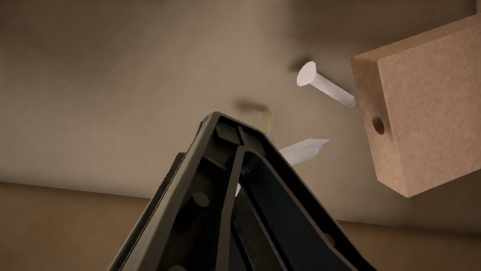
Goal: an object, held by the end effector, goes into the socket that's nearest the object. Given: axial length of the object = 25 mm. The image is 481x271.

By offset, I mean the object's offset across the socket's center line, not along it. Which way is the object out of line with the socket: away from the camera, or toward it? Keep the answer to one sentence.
It is out of line away from the camera.
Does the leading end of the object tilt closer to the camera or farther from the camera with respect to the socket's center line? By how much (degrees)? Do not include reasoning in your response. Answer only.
closer, 1°
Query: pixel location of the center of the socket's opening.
[378, 124]
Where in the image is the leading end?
[328, 141]
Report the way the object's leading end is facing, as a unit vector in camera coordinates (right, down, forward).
[0.93, -0.35, 0.11]
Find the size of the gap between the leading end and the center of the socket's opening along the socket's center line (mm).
11.7 mm
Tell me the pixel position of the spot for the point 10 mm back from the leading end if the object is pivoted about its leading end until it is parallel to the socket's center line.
[289, 155]
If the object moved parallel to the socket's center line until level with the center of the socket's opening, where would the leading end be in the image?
[374, 124]
